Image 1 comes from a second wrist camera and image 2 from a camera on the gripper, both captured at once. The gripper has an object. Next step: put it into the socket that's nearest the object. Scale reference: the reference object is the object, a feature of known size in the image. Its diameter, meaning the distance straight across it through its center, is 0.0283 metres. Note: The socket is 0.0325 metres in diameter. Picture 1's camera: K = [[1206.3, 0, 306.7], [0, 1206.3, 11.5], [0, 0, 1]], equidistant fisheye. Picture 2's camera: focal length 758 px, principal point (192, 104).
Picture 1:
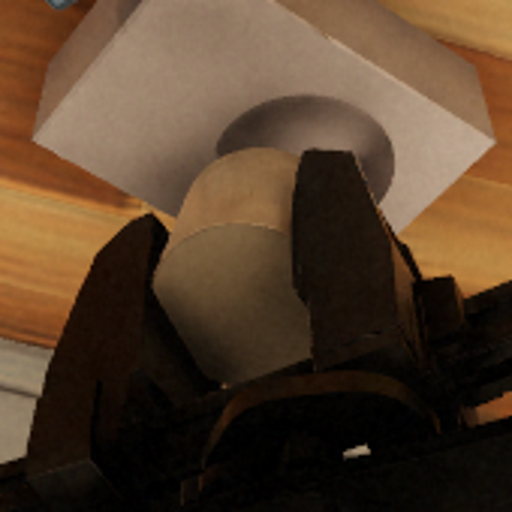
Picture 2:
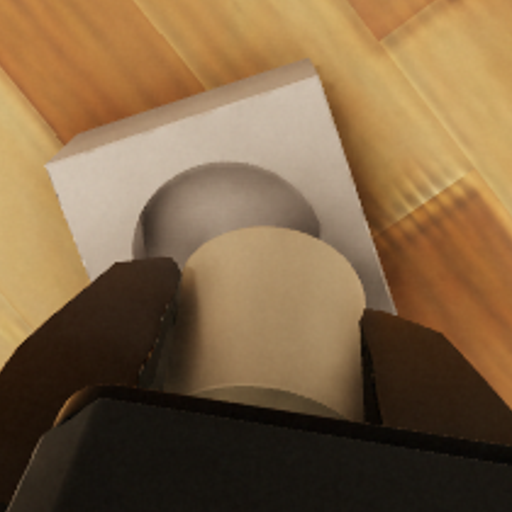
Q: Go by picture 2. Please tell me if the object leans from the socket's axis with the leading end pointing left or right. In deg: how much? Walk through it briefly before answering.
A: Leading end at (269, 299)
10 mm back along its center line: (266, 348)
If it were straight, that would be at (270, 330)
The difference has a component of 3.2 px left
At about 7.18 px/mm, that's 3.2 / 7.18 = 0.4 mm
Its tail end leans asin(0.4 / 10) = 2° that way, so its leading end points right
So: 2° right
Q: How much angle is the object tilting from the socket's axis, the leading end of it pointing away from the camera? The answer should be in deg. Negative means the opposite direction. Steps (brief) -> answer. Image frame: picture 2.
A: If it were straight, the object would be seen about 25° from end-on
It's seen about 43° from end-on
Its tail end leans 43 - 25 = 18° away from the camera, so its leading end points towards the camera
So: -18
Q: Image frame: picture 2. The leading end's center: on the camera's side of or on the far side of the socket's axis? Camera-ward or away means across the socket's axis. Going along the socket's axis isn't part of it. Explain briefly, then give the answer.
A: Picture 2: leading end at (269, 299), socket at (228, 254)
Picture 1: leading end at (265, 223), socket at (303, 169)
Let g be the gap along the axis, d the offset away from picture 2's camera, and s the offset to the right in picture 2
s ≈ 6.9 mm
In picture 2 it looks 5.8 mm out along the axis: 0.37 g + 0.92 d - 0.07 s = 5.8
In picture 1 it looks 8.9 mm out along the axis: 0.64 g - 0.68 d + 0.36 s = 8.9
Solving: g = 12.1 mm, d = 2.0 mm
So: Far side
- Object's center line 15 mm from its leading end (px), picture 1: (255, 264)
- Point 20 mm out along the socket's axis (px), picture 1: (308, 246)
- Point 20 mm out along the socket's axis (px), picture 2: (222, 307)
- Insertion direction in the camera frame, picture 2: [0.09, -0.18, 0.98]
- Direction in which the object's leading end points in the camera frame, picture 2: [0.14, -0.47, 0.87]
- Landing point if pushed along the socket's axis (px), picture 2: (268, 267)
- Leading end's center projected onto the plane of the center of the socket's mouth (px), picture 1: (264, 178)
